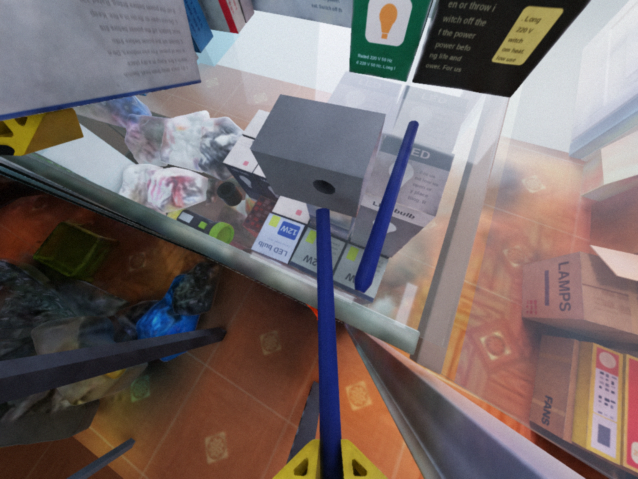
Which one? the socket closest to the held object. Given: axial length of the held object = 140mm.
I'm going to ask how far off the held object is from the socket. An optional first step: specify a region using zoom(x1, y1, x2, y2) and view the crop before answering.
zoom(280, 140, 390, 250)
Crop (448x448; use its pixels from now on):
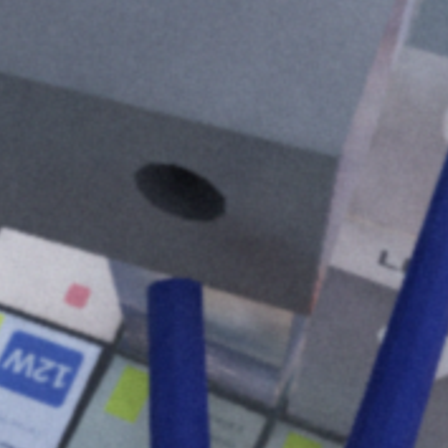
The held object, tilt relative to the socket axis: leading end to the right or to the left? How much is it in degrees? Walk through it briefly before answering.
Leading end at (174,287)
10 mm back along its center line: (177,356)
If it were straight, that would be at (150,350)
The difference has a component of 27.8 px to the right
At about 7.26 px/mm, that's 27.8 / 7.26 = 3.8 mm
Its rear end leans asin(3.8 / 10) = 22° that way, so its leading end points to the left
Answer: 22° left
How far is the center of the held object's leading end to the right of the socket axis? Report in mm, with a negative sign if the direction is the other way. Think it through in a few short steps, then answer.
Leading end at (174,287), socket at (179,193)
Gap along the axis ≈ 13.3 mm
Pushed straight in, it lands at (206,208)
Its miss has a component of 30.5 px to the right
Scale that way ≈ 6.95 px/mm
Offset = 30.5 / 6.95 = 4.4 mm
Answer: +4.4
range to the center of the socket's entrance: 12.5 cm
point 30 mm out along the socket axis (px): (103,379)
